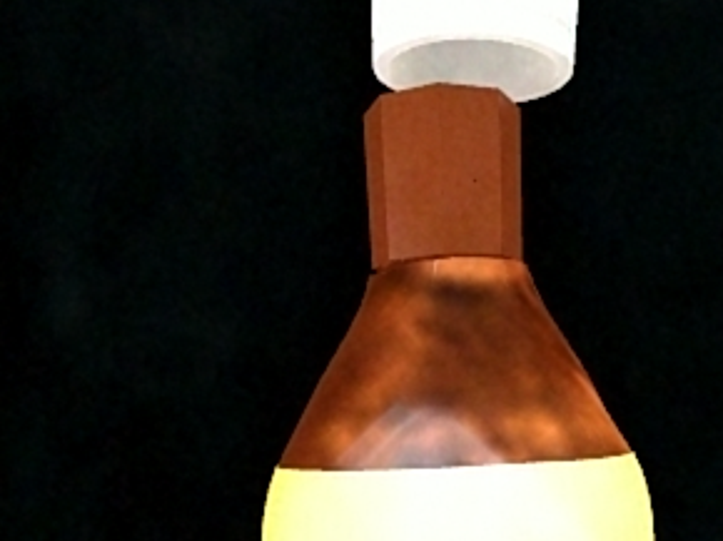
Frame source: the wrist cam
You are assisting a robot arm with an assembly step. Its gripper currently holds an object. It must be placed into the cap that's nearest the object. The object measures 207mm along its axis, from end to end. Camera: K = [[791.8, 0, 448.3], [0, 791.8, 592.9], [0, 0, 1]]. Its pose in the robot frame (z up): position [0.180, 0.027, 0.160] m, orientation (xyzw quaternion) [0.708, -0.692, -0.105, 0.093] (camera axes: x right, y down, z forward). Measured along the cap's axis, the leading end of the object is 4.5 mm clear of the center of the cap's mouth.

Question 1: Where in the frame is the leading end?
(441, 111)
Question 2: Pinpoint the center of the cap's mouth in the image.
(472, 73)
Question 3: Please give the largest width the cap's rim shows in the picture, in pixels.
170
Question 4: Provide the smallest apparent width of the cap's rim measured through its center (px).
62
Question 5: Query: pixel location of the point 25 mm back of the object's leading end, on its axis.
(448, 288)
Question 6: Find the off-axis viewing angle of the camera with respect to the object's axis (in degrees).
73
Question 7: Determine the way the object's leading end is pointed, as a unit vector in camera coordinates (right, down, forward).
[-0.04, -0.97, -0.25]
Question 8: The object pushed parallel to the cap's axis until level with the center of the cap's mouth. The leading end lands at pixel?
(441, 77)
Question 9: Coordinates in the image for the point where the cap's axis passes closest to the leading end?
(471, 108)
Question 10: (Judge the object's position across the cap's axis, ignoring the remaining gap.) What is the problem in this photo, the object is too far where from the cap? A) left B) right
A
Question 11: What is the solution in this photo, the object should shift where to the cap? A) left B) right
B
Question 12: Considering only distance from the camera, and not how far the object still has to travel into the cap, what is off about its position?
It is too far from the camera
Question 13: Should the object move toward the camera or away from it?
toward
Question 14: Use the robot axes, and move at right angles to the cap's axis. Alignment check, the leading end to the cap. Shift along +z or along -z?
+z
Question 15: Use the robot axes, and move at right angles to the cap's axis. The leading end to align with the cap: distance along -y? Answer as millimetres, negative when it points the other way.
5
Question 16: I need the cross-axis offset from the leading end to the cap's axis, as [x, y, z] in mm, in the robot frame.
[0.0, -4.6, 1.9]
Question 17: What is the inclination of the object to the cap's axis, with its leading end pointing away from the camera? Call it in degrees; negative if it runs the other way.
1
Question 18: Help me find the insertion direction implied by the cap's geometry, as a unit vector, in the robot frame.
[1.00, 0.00, -0.01]
